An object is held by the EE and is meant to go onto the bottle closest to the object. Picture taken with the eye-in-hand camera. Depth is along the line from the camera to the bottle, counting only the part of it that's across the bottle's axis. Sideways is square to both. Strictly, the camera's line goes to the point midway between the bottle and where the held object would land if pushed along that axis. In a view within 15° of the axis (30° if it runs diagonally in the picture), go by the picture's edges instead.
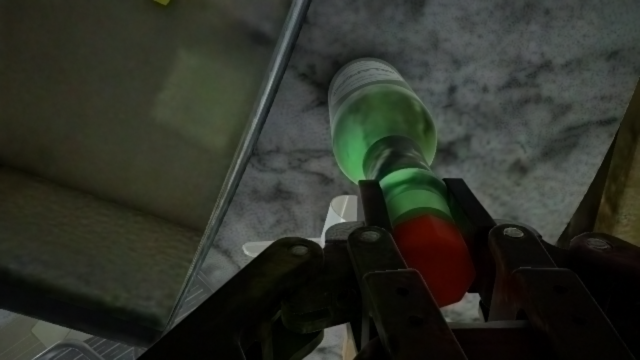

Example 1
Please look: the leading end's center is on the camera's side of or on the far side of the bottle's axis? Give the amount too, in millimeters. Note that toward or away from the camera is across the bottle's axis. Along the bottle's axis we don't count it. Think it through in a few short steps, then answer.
Leading end at (423,251), bottle at (421,239)
Gap along the axis ≈ 2.8 mm
Pushed straight on, it lands at (422,246)
Its miss has a component of 6.7 px away from the camera
Scale that way ≈ 2.81 px/mm
Offset = 6.7 / 2.81 = 2.4 mm
Final answer: 2.4 mm to the far side
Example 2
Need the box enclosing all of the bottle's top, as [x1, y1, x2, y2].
[385, 206, 458, 269]
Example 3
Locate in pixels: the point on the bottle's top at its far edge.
(432,267)
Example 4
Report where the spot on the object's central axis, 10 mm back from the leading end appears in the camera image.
(431,270)
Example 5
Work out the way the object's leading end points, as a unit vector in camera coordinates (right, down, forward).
[-0.01, -0.40, 0.92]
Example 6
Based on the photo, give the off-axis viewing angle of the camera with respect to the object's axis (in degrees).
34
